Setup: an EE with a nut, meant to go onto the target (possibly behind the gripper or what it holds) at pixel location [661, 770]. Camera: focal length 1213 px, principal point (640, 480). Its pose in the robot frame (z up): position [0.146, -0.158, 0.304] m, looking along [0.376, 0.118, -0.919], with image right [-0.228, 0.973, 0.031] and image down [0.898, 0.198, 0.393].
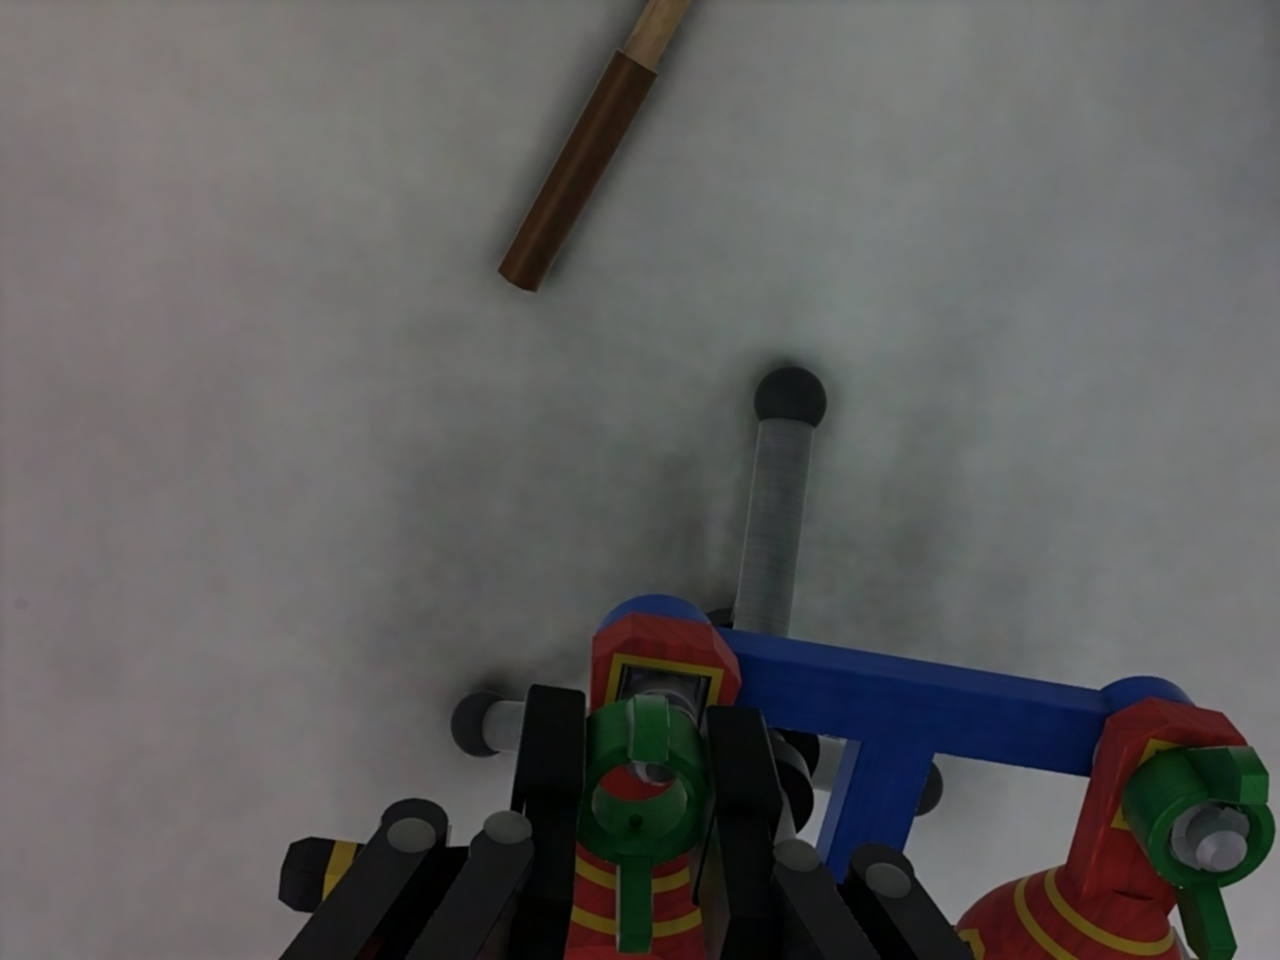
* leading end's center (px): (636, 756)
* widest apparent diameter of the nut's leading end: 139 px
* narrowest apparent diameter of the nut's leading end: 117 px
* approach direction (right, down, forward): [-0.03, -0.39, 0.92]
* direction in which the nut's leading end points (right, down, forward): [-0.04, -0.36, 0.93]

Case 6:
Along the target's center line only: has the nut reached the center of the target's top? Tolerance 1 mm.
no
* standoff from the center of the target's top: 3.4 mm
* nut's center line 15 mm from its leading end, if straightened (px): (639, 833)
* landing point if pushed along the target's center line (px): (635, 741)

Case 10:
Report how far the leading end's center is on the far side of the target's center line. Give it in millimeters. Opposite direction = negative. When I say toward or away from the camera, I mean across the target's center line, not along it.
-4.9

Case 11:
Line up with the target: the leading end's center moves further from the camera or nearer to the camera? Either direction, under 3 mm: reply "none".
further

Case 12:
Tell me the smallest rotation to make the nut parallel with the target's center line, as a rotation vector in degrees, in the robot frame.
[0, 2, 0]

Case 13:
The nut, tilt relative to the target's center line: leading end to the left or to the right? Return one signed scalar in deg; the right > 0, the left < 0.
-1

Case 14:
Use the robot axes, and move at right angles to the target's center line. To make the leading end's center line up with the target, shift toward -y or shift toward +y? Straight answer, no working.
+y

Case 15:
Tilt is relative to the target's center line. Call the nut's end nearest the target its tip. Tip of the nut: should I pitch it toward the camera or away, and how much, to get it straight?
Toward, 2°

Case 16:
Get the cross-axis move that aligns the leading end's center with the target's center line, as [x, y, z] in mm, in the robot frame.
[3.8, 4.5, 0.0]
